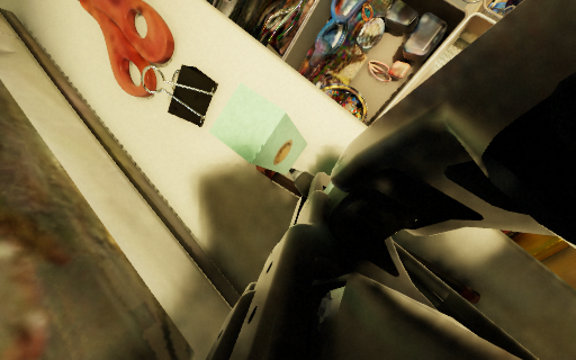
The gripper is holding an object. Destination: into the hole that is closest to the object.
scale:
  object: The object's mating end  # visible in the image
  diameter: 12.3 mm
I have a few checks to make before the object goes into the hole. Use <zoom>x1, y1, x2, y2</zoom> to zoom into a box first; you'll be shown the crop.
<zoom>230, 90, 350, 210</zoom>
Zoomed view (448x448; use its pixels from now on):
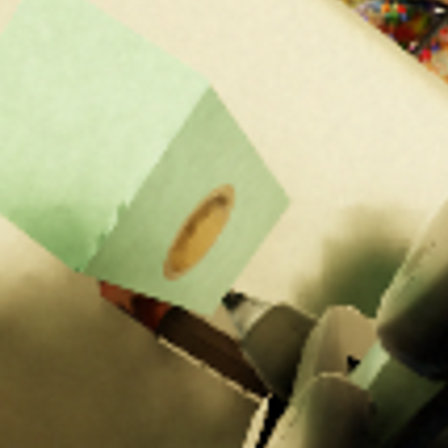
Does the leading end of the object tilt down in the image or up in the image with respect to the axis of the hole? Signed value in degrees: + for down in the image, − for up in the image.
-4
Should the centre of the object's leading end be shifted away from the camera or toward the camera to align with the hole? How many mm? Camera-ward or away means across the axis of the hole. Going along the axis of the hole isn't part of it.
toward, 4.3 mm
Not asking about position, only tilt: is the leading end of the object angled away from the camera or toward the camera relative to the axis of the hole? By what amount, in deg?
away, 10°
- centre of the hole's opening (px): (200, 233)
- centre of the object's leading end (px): (226, 295)
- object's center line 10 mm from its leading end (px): (274, 336)
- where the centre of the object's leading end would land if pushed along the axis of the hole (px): (187, 267)
